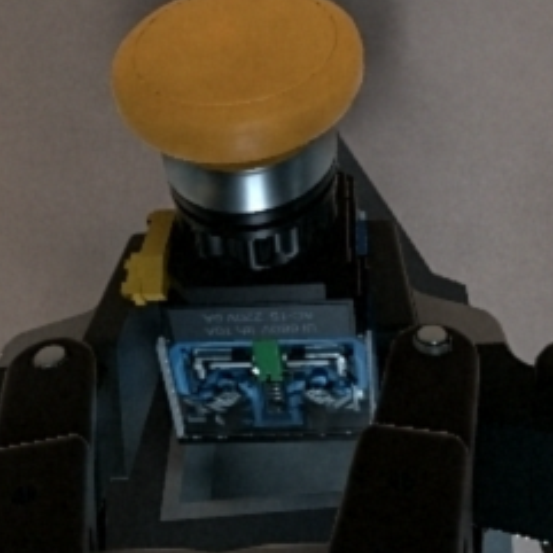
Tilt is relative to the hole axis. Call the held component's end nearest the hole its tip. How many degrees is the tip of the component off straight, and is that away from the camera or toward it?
3°, toward the camera
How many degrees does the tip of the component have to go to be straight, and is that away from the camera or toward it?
3°, away from the camera
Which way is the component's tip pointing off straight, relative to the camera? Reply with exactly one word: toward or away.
toward
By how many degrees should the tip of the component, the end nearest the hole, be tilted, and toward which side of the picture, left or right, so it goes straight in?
6° to the right
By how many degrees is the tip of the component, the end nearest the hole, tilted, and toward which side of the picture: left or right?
6° to the left
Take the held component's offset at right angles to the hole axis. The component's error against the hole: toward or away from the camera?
Away
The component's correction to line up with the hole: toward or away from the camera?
Toward
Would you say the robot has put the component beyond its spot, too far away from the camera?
Yes
